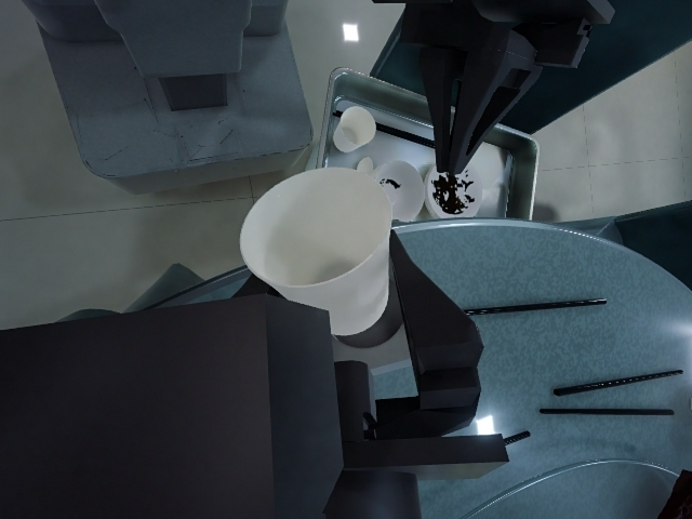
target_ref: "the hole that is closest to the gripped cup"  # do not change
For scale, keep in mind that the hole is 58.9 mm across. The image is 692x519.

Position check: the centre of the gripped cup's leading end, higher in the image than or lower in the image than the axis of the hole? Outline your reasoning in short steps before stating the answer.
Leading end at [347, 297], hole at [363, 304]
Gap along the axis ≈ 27.9 mm
Pushed straight in, it lands at [355, 310]
Its miss has a component of 5.0 px down in the image
Scale that way ≈ 1.41 px/mm
Offset = 5.0 / 1.41 = 3.5 mm
Answer: lower

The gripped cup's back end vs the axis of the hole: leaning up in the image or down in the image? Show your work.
Leading end at [347, 297]
50 mm back along its center line: [326, 249]
If it were straight, that would be at [325, 265]
The difference has a component of 16.9 px up in the image
At about 1.9 px/mm, that's 16.9 / 1.9 = 8.9 mm
Its back end leans asin(8.9 / 50) = 10° that way, so its leading end points down in the image
Answer: up

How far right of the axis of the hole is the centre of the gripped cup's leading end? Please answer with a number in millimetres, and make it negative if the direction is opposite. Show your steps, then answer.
Leading end at [347, 297], hole at [363, 304]
Gap along the axis ≈ 27.9 mm
Pushed straight in, it lands at [355, 310]
Its miss has a component of 7.3 px left
Scale that way ≈ 1.43 px/mm
Offset = 7.3 / 1.43 = 5.1 mm
Answer: -5.1
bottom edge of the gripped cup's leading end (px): [345, 336]
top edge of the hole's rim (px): [362, 265]
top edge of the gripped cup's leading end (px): [348, 264]
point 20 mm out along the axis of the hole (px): [357, 295]
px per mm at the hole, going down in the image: 1.4
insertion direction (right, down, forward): [0.21, 0.41, 0.89]
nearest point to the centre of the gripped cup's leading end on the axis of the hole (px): [355, 291]
